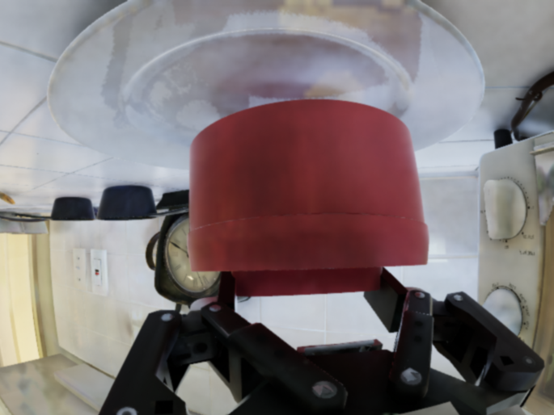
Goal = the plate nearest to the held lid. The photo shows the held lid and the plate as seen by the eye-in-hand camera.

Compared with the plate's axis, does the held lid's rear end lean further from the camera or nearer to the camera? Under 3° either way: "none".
nearer
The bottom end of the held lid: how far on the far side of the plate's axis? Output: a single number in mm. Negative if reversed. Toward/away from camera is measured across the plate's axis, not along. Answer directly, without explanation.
+10.9
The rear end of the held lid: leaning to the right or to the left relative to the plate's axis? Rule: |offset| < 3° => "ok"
ok
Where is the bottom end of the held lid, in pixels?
[300, 154]
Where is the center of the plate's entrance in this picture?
[267, 130]
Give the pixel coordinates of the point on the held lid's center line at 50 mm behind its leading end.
[306, 247]
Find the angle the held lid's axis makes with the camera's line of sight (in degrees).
70°
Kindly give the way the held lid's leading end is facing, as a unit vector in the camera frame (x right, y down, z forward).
[-0.02, -0.99, 0.11]
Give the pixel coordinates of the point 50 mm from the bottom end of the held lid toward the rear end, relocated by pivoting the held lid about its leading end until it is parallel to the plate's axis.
[304, 247]
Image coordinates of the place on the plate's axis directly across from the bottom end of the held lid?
[268, 149]
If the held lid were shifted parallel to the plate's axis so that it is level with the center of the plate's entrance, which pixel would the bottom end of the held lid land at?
[299, 135]
